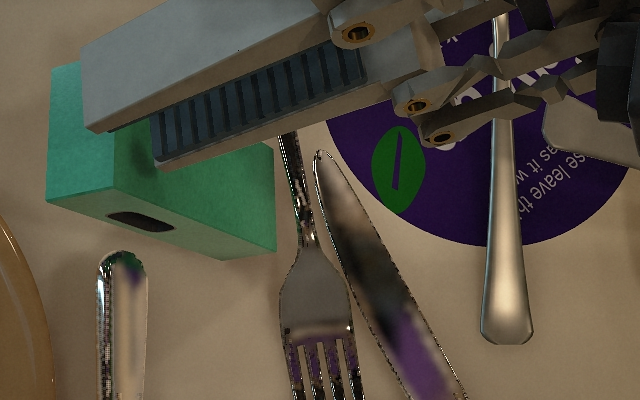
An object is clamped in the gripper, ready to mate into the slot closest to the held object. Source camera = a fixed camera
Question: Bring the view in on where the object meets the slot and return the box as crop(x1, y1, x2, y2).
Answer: crop(30, 90, 340, 400)
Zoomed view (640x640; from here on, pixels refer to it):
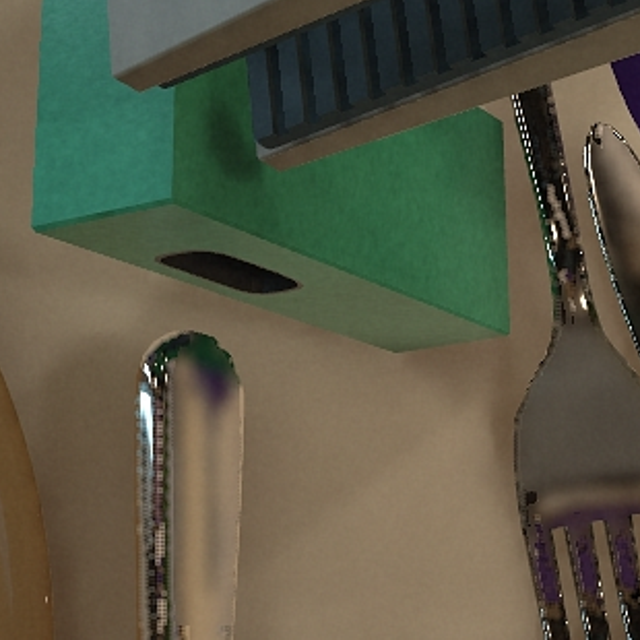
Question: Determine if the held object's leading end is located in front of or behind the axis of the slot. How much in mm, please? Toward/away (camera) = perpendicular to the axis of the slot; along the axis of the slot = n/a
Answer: behind, 6.4 mm
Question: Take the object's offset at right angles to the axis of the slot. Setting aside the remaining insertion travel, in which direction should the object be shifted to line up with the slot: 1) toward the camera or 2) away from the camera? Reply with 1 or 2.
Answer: 1
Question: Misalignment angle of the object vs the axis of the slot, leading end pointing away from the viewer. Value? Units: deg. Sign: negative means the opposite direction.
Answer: -1
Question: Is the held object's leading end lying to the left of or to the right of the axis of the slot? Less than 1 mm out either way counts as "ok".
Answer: left
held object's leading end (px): [193, 334]
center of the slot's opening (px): [233, 273]
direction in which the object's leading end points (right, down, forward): [-0.04, -0.96, 0.27]
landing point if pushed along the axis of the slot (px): [194, 285]
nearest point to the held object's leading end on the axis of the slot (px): [232, 323]
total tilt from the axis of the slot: 1°
